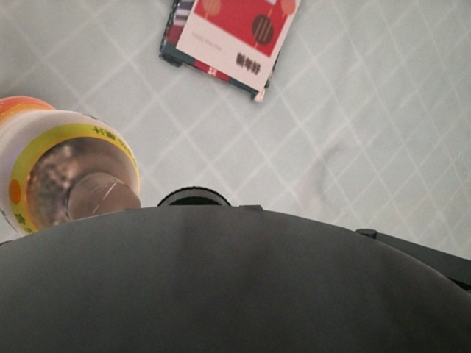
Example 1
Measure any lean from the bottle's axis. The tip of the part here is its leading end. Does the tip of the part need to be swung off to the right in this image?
No.

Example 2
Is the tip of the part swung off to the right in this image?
Yes.

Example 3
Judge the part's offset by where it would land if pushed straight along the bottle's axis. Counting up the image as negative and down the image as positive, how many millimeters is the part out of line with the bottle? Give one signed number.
-2.8 mm

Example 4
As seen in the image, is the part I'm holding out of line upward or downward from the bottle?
upward

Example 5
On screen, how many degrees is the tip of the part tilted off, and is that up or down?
6°, down

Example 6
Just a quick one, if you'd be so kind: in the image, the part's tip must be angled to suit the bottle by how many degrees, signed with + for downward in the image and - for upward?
-6°

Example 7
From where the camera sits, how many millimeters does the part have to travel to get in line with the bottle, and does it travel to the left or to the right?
15.4 mm, to the left
